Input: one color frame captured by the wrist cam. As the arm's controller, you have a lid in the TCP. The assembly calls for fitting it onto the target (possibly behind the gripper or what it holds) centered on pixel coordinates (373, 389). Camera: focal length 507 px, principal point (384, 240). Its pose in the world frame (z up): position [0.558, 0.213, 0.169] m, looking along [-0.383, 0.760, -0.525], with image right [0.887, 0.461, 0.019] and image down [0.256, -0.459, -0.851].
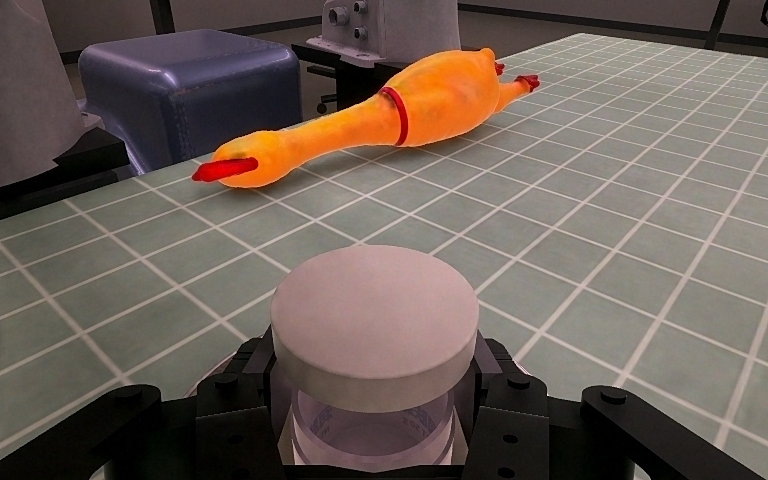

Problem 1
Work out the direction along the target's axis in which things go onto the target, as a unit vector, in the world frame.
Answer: [0.00, 0.00, -1.00]

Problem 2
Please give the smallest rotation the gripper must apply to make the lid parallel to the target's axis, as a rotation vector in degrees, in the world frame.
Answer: [0, 0, 0]

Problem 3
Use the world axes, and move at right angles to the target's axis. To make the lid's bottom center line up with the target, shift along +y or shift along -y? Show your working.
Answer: Move right ≈ -0.3 mm, along [0.88, 0.47, 0.00]
Move farther from the camera ≈ -3.2 mm, along [-0.47, 0.88, 0.00]
y: -0.3 × 0.47 + -3.2 × 0.88 = -3.0 mm
=> -y

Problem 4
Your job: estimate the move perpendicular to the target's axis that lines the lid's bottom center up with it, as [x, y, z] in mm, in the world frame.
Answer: [1.3, -3.0, 0.0]

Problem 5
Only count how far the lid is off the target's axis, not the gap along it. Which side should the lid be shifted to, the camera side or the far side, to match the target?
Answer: The camera side, 3.2 mm.

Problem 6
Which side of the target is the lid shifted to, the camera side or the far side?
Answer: The far side, 3.2 mm.

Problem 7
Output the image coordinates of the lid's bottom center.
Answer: (374, 332)

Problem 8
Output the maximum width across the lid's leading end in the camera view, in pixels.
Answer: 200

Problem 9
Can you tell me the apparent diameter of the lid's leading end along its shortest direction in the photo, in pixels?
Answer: 138

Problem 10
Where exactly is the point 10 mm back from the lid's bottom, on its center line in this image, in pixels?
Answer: (375, 303)

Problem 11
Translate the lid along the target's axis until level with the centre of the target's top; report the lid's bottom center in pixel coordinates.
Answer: (374, 380)

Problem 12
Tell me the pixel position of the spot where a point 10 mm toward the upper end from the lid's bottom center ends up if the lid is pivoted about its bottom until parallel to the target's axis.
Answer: (375, 303)

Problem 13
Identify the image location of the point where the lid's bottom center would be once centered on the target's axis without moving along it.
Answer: (373, 341)
